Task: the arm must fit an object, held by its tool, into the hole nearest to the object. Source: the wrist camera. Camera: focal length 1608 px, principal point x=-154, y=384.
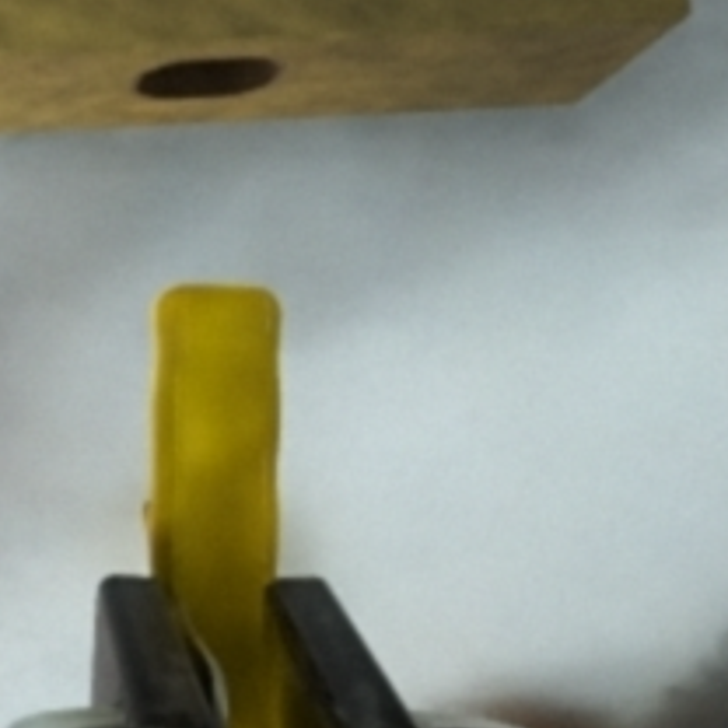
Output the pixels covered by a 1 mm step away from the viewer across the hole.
3.1
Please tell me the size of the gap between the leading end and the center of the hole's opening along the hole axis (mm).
20
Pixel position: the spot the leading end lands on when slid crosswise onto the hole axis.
x=221, y=269
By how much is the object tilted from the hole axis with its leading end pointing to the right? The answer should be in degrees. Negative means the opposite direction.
5
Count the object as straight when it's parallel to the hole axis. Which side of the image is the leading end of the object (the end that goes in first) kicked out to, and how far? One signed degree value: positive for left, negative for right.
-5°
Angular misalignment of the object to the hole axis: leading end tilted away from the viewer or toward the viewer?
Toward
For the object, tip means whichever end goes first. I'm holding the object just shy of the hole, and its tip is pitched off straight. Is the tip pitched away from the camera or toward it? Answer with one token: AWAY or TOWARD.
TOWARD
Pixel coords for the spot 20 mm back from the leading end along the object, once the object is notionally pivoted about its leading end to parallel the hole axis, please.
x=229, y=476
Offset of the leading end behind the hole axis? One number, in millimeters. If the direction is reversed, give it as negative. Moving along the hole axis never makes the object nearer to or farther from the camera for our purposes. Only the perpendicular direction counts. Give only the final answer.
8
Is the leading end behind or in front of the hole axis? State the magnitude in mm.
8 mm behind
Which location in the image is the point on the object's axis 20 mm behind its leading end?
x=213, y=477
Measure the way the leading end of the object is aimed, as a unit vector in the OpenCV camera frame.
[0.02, -1.00, 0.02]
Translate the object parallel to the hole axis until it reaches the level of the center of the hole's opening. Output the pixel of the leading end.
x=202, y=104
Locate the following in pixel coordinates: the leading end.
x=215, y=285
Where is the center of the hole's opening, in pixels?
x=207, y=79
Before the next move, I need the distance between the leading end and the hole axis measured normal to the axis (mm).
8
